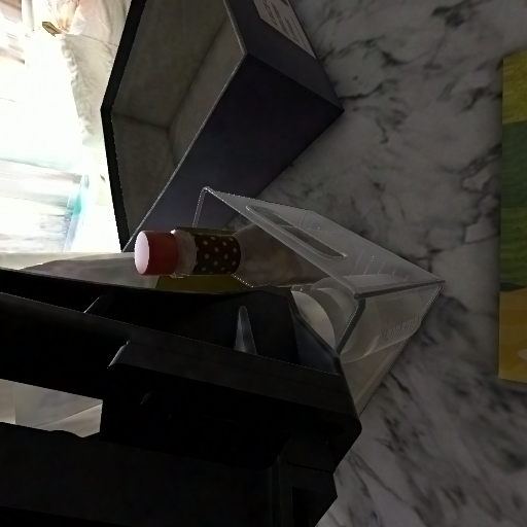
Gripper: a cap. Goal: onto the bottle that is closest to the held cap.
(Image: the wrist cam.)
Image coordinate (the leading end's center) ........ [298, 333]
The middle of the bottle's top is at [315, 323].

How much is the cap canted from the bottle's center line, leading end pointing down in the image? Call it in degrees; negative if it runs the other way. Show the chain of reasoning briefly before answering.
Leading end at [298, 333]
10 mm back along its center line: [285, 338]
If it were straight, that would be at [285, 337]
The difference has a component of 1.3 px down in the image
At about 2.01 px/mm, that's 1.3 / 2.01 = 0.6 mm
Its back end leans asin(0.6 / 10) = 3° that way, so its leading end points up in the image
=> -3
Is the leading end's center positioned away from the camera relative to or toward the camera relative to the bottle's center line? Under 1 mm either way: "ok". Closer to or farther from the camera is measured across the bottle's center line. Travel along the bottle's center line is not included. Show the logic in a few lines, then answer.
Leading end at [298, 333], bottle at [315, 323]
Gap along the axis ≈ 17.1 mm
Pushed straight on, it lands at [317, 328]
Its miss has a component of 0.5 px toward the camera
Scale that way ≈ 1.35 px/mm
Offset = 0.5 / 1.35 = 0.4 mm
=> ok
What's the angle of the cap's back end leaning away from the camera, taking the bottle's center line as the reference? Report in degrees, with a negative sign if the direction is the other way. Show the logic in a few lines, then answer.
If it were straight, the cap would be seen about 42° from end-on
It's seen about 42° from end-on
Its back end leans 42 - 42 = 0°
=> 0
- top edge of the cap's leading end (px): [285, 292]
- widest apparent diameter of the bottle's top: 71 px
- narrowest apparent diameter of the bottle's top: 54 px
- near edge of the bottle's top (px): [344, 316]
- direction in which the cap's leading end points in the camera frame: [0.71, -0.06, 0.70]
